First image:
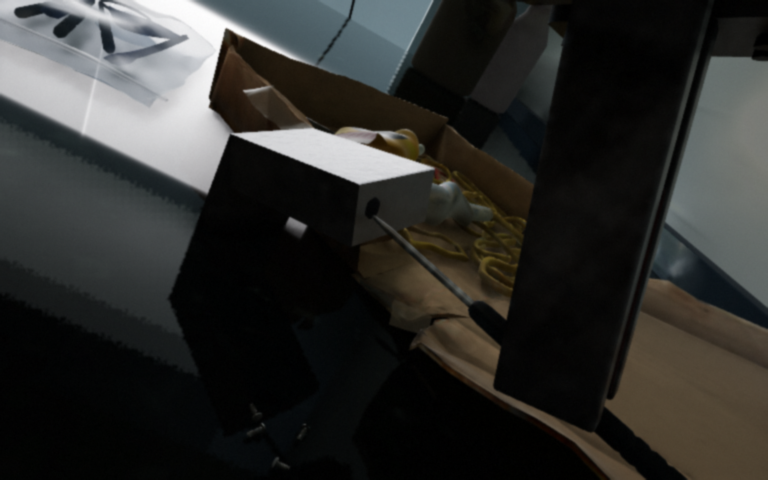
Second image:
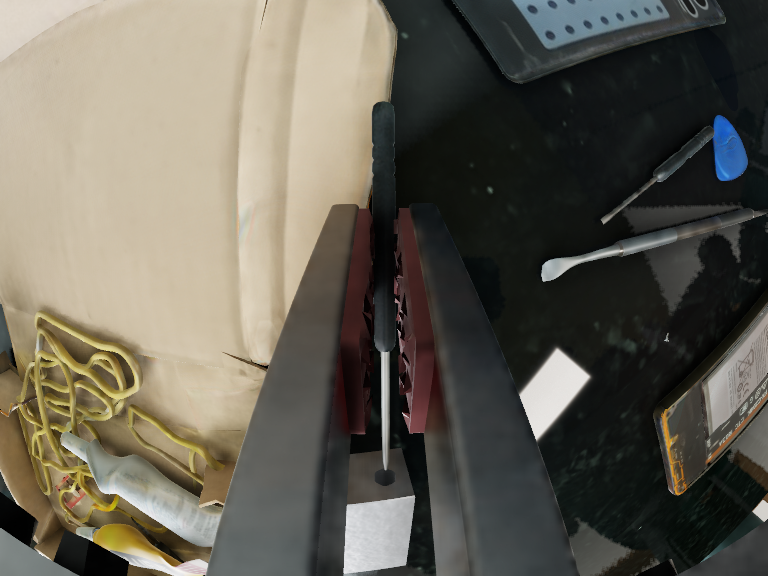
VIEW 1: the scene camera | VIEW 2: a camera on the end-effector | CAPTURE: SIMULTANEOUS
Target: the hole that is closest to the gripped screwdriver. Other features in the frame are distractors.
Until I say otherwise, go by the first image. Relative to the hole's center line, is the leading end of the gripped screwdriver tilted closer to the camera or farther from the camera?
Closer

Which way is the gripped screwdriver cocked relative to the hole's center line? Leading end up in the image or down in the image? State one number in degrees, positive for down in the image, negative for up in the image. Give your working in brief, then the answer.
Leading end at (373, 216)
50 mm back along its center line: (543, 368)
If it were straight, that would be at (580, 305)
The difference has a component of 74.2 px down in the image
At about 5.32 px/mm, that's 74.2 / 5.32 = 13.9 mm
Its tail end leans asin(13.9 / 50) = 16° that way, so its leading end points up in the image
=> -16

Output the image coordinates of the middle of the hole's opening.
(372, 208)

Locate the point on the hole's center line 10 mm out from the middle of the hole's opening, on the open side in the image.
(405, 222)

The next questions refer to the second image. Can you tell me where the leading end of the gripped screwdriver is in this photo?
(386, 469)

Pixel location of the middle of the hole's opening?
(385, 477)

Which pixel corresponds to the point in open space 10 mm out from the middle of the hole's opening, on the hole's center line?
(385, 453)

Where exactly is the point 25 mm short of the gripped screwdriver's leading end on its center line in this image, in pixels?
(385, 379)

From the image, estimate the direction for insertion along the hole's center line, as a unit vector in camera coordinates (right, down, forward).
[0.00, 0.90, 0.44]

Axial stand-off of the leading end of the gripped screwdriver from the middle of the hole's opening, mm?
1.0 mm

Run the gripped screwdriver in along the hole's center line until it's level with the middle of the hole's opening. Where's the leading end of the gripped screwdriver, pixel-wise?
(386, 471)

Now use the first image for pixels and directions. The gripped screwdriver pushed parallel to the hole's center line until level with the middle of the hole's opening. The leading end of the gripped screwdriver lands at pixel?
(370, 215)

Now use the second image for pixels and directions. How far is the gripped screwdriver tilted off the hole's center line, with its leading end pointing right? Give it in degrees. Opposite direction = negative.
1

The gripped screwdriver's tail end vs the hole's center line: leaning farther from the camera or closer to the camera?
Farther
